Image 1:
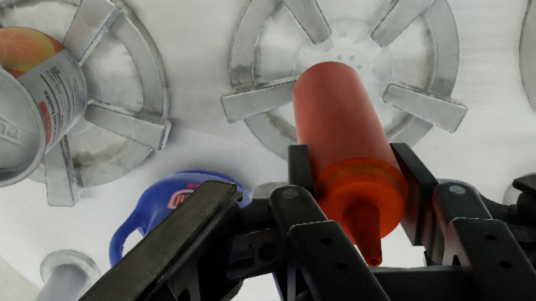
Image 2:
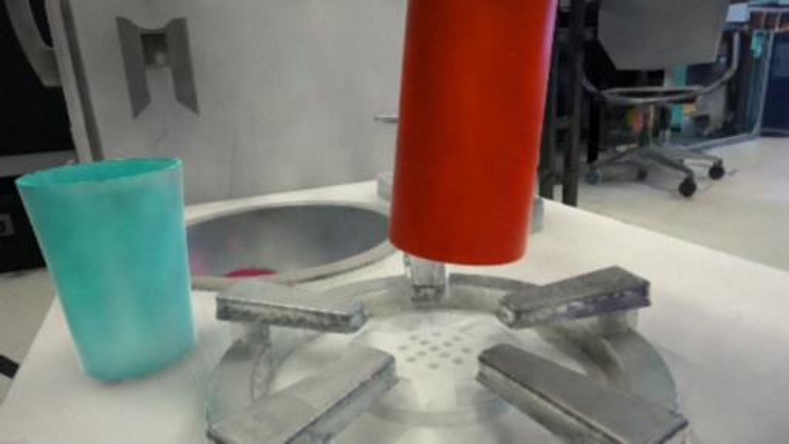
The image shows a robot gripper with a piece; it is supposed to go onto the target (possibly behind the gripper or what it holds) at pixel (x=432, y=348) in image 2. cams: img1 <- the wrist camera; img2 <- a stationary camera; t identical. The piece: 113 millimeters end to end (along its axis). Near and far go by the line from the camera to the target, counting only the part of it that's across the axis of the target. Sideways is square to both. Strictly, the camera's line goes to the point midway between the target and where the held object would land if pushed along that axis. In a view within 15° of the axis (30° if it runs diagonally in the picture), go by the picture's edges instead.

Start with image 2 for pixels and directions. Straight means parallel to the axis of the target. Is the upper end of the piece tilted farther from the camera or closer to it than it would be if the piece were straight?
farther

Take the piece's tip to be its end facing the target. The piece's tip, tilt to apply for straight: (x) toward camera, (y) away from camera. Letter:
y

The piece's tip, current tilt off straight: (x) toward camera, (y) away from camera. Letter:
x

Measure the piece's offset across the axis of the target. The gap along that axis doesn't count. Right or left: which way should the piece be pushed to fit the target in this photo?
It should be pushed to the left.

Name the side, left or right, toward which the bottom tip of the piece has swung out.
left

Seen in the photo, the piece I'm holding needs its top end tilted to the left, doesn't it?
Yes

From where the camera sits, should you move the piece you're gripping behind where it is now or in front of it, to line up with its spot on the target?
Behind

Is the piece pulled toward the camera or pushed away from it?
pulled
